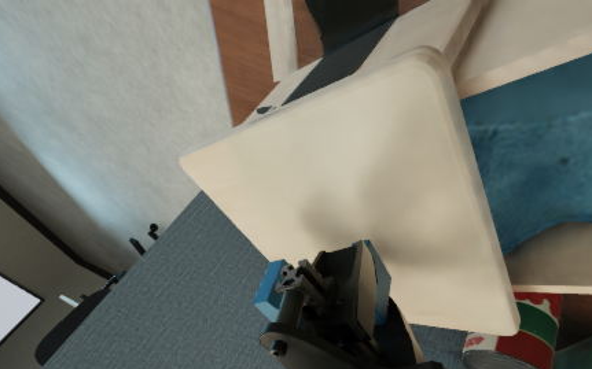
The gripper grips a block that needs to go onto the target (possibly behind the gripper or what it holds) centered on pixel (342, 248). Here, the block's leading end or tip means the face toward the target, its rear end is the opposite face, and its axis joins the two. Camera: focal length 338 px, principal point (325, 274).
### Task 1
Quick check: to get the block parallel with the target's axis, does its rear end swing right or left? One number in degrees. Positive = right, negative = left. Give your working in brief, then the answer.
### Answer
Leading end at (328, 269)
10 mm back along its center line: (324, 284)
If it were straight, that would be at (320, 284)
The difference has a component of 3.4 px right
At about 1.95 px/mm, that's 3.4 / 1.95 = 1.7 mm
Its rear end leans asin(1.7 / 10) = 10° that way, so its leading end points left
=> -10

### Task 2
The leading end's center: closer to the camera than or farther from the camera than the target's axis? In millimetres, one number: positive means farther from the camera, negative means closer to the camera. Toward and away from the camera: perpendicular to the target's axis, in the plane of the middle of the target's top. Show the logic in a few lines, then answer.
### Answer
Leading end at (328, 269), target at (342, 248)
Gap along the axis ≈ 15.1 mm
Pushed straight on, it lands at (340, 248)
Its miss has a component of 0.7 px farther from the camera
Scale that way ≈ 0.97 px/mm
Offset = 0.7 / 0.97 = 0.7 mm
=> 0.7

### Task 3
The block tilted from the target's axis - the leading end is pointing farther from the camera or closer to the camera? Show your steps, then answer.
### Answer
If it were straight, the block would be seen about 62° from end-on
It's seen about 51° from end-on
Its rear end leans 62 - 51 = 11° closer to the camera, so its leading end points farther from the camera
=> farther
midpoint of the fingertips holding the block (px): (368, 273)
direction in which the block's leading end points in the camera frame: [0.22, -0.76, 0.61]
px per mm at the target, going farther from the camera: 1.0
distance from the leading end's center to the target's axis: 1.2 mm
